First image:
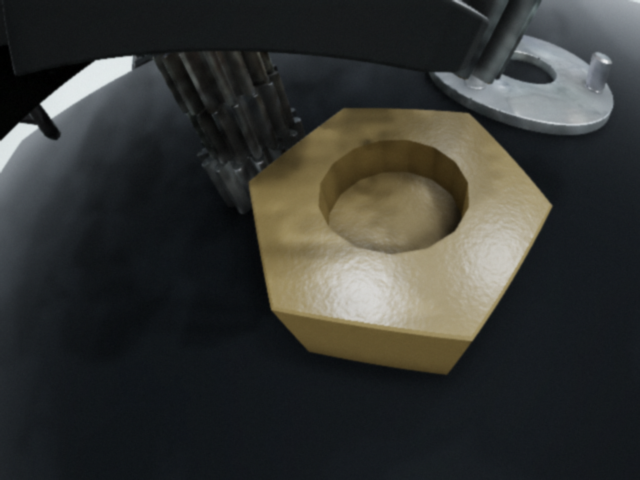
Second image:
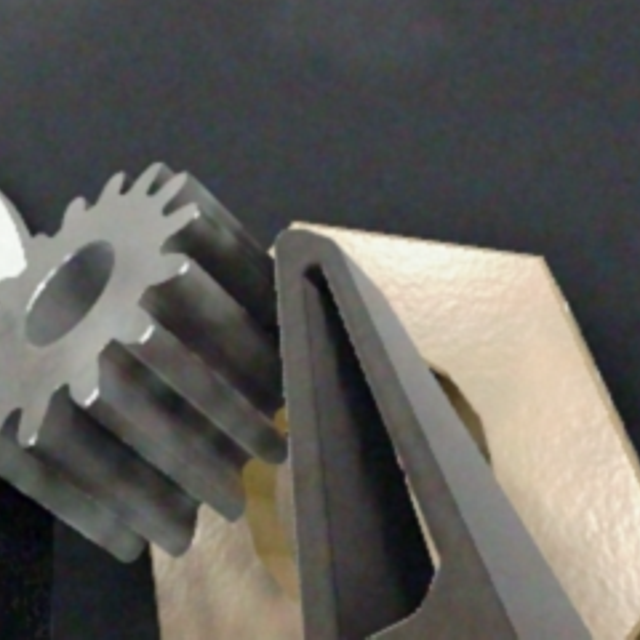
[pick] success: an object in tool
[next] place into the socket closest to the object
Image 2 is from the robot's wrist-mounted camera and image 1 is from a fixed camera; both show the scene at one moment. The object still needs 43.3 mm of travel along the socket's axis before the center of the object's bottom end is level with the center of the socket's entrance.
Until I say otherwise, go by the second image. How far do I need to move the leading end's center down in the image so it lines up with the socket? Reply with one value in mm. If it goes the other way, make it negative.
+0.9
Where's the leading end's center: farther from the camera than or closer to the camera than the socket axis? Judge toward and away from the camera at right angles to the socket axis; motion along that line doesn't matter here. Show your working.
The second image: leading end at (195, 400), socket at (359, 473)
The first image: leading end at (411, 34), socket at (393, 188)
Let g be the gap along the axis, d the offset away from the second image's camera, and s the offset downward in the second image
s ≈ -0.9 mm
In the second image it looks 23.3 mm out along the axis: 0.34 g + 0.94 d + 0.01 s = 23.3
In the first image it looks 33.9 mm out along the axis: 0.68 g + 0.53 d + 0.51 s = 33.9
Solving: g = 43.5 mm, d = 9.1 mm
So: farther
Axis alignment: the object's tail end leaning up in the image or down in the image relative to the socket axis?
up
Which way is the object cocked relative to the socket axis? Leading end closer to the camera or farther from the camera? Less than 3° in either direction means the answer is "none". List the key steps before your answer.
Leading end at (195, 400)
20 mm back along its center line: (96, 316)
If it were straight, that would be at (115, 368)
The difference has a component of 46.7 px farther from the camera
At about 6.51 px/mm, that's 46.7 / 6.51 = 7.2 mm
Its tail end leans asin(7.2 / 20) = 21° that way, so its leading end points closer to the camera
So: closer
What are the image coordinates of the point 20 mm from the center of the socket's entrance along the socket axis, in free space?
(316, 456)
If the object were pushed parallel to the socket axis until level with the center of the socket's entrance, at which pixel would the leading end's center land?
(312, 448)
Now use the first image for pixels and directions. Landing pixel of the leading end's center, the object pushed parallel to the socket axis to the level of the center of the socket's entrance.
(416, 172)
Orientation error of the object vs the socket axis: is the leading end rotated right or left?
left
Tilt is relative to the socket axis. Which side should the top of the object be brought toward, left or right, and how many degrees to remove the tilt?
Left, 25°
